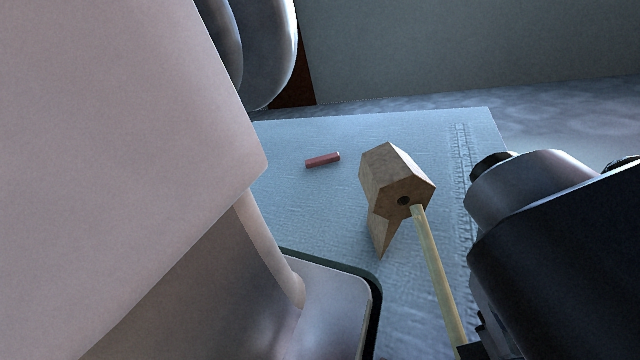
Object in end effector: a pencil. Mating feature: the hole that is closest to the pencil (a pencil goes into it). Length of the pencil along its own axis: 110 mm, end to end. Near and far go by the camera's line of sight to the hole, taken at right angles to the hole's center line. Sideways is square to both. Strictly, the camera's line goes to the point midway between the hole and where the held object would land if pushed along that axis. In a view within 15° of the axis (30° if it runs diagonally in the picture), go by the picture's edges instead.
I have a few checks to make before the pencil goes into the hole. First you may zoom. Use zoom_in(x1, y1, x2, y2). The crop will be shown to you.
zoom_in(390, 160, 490, 260)
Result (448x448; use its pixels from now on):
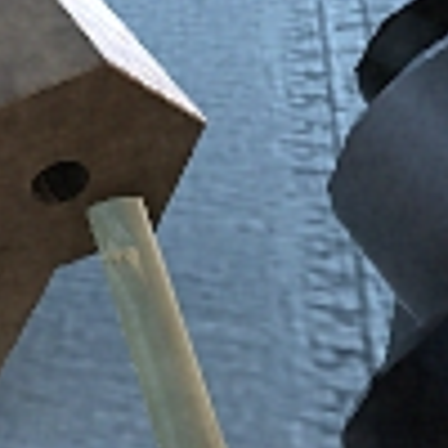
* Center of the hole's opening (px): (60, 182)
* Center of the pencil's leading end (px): (114, 206)
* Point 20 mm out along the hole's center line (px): (121, 284)
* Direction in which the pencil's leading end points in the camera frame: [-0.08, -0.88, 0.46]
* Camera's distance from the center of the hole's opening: 14.7 cm
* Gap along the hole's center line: 8 mm
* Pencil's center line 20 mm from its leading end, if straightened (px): (188, 318)
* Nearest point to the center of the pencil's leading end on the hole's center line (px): (83, 220)
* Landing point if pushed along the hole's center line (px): (89, 169)
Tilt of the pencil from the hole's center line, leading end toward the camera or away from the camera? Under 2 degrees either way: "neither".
Toward
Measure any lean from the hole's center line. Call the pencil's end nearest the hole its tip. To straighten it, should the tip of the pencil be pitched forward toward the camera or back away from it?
The tip should be pitched back away from the camera.
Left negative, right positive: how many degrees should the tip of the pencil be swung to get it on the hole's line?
-14°
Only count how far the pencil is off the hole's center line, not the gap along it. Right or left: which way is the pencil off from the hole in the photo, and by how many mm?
Right, 5 mm
